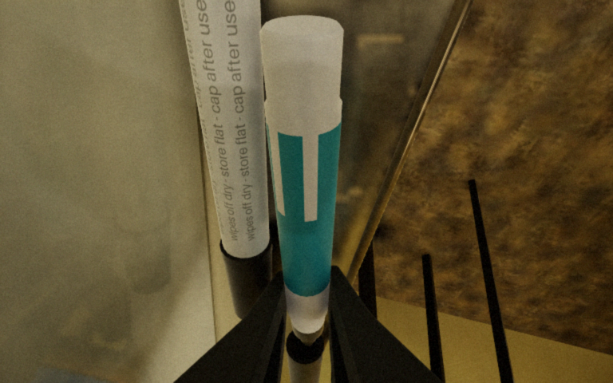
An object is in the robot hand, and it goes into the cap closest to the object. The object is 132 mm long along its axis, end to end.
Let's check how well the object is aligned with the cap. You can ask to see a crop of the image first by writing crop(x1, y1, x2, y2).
crop(250, 283, 350, 383)
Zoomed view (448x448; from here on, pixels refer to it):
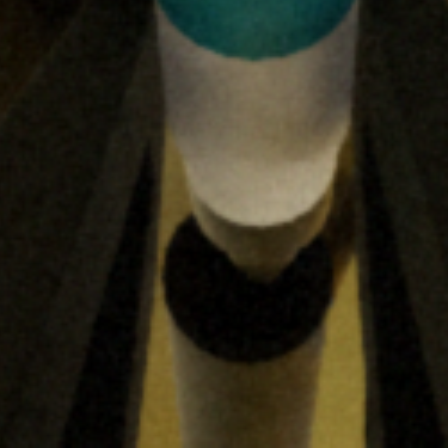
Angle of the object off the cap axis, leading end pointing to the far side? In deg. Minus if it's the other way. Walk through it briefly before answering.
Leading end at (262, 271)
30 mm back along its center line: (259, 132)
If it were straight, that would be at (267, 108)
The difference has a component of 23.3 px to the near side
At about 10.44 px/mm, that's 23.3 / 10.44 = 2.2 mm
Its rear end leans asin(2.2 / 30) = 4° that way, so its leading end points to the far side
Answer: +4
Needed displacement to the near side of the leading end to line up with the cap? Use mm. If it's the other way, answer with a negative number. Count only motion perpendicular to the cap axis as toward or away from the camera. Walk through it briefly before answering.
Leading end at (262, 271), cap at (247, 272)
Gap along the axis ≈ 1.2 mm
Pushed straight in, it lands at (262, 277)
Its miss has a component of 4.6 px to the near side
Scale that way ≈ 9.81 px/mm
Offset = 4.6 / 9.81 = 0.5 mm
Answer: -0.5
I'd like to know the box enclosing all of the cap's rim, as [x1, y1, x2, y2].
[179, 205, 317, 345]
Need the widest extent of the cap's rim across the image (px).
140 px
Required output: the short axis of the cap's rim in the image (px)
138 px
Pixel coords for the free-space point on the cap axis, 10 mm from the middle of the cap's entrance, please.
(248, 223)
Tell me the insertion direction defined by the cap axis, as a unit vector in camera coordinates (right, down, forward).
[-0.01, 0.79, 0.61]
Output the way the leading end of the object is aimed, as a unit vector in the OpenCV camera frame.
[0.01, 0.74, 0.67]
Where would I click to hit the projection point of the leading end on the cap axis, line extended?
(248, 266)
